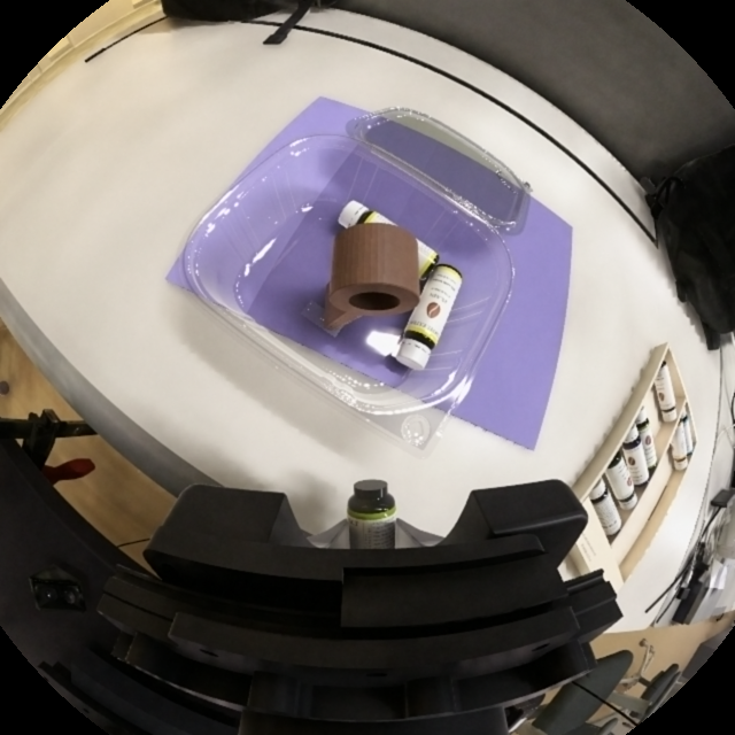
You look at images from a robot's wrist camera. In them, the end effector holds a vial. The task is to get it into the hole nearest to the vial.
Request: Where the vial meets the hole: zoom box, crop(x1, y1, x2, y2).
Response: crop(180, 170, 610, 600)
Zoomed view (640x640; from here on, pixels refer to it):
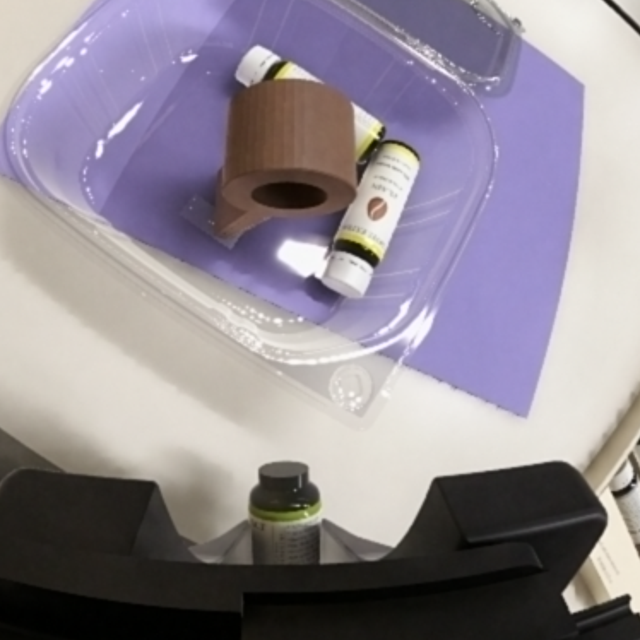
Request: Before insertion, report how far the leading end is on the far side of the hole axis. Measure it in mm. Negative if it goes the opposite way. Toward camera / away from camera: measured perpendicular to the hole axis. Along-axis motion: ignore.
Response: -0.3
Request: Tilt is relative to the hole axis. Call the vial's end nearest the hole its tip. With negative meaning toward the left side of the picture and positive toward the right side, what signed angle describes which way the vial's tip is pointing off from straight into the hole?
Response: -3°
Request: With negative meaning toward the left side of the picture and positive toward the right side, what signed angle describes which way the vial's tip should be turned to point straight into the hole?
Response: +3°
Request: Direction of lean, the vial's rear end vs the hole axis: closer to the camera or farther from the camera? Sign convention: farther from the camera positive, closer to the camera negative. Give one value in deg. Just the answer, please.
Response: +6
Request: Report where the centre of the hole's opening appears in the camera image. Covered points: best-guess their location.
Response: (289, 196)
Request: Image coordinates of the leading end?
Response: (283, 468)
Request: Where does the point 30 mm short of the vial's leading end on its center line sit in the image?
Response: (286, 548)
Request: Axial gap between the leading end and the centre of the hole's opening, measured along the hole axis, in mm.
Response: 90.2 mm
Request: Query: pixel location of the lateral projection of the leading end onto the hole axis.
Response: (282, 468)
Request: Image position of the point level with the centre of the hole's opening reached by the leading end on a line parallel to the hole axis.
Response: (290, 196)
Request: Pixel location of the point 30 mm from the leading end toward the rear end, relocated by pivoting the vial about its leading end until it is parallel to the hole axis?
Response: (280, 552)
